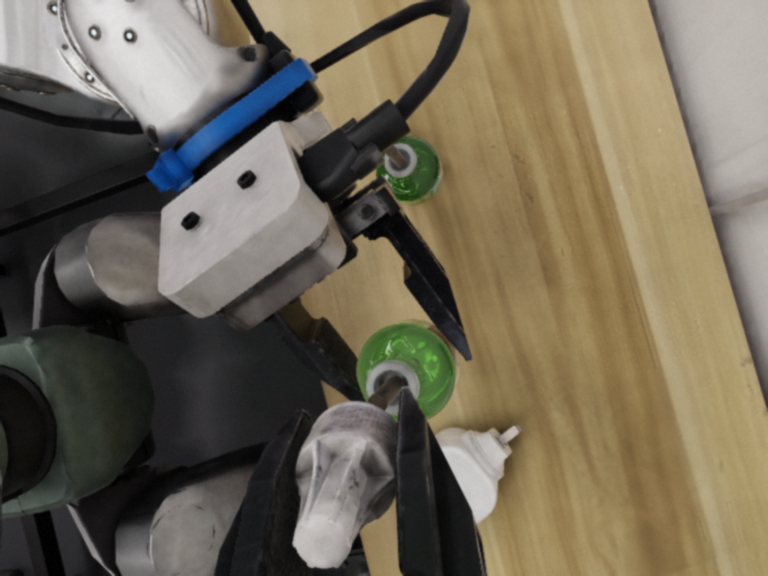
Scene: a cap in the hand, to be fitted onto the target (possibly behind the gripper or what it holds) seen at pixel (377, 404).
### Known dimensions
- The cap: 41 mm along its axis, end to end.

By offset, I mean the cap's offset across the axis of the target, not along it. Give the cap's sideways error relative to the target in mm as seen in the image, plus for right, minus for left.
+1.5 mm

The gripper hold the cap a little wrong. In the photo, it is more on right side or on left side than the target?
Right side

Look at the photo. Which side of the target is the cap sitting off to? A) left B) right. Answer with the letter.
B

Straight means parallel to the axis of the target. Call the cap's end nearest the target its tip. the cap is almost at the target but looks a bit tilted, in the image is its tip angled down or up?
its tip is angled up.

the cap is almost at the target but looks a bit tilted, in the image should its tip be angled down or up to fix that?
its tip should be angled down.

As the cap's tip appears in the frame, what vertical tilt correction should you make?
Tip tilted down

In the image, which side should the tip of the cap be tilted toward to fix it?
Right

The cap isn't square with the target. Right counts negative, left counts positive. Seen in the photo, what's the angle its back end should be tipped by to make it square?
6°

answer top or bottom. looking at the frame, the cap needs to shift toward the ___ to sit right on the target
top
